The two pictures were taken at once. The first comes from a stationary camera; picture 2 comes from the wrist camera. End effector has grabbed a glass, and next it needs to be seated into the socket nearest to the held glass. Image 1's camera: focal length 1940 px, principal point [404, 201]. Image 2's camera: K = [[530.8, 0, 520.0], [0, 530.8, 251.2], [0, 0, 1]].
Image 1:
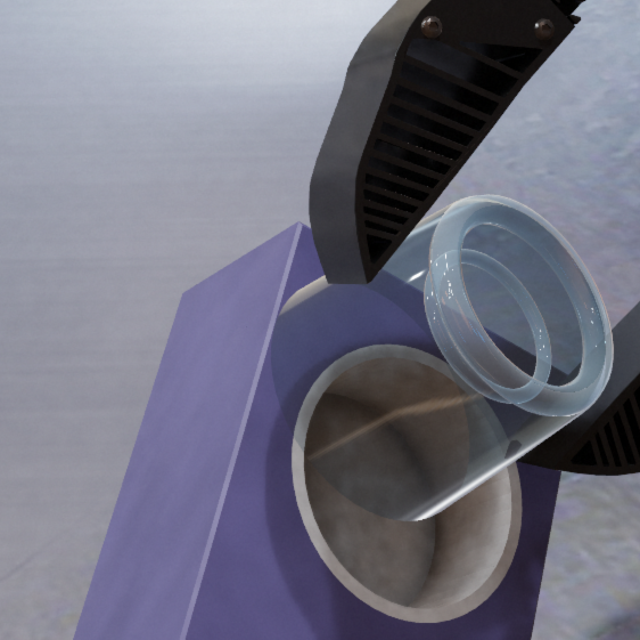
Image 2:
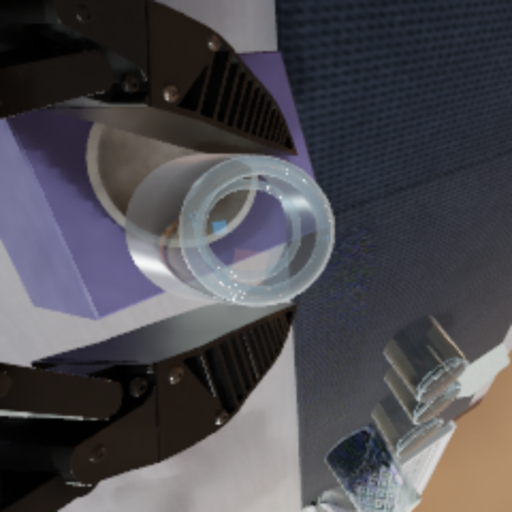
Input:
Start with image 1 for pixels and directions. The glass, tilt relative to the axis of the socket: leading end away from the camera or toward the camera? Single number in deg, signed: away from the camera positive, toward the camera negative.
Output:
-11
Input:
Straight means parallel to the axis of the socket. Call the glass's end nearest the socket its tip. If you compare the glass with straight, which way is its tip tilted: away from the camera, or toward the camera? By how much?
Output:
Toward the camera, 11 degrees
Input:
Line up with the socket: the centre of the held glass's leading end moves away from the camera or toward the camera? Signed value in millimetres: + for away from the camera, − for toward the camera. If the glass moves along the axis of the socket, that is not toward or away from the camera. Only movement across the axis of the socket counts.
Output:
12
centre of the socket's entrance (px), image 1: [411, 480]
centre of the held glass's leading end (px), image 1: [373, 397]
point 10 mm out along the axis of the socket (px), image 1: [441, 468]
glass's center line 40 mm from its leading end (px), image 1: [518, 305]
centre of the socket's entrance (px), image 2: [183, 167]
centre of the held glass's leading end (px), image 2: [213, 228]
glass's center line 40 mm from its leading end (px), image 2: [262, 231]
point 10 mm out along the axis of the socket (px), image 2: [199, 166]
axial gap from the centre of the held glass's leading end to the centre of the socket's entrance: 14 mm
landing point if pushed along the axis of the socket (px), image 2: [191, 227]
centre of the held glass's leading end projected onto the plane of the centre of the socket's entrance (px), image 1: [333, 416]
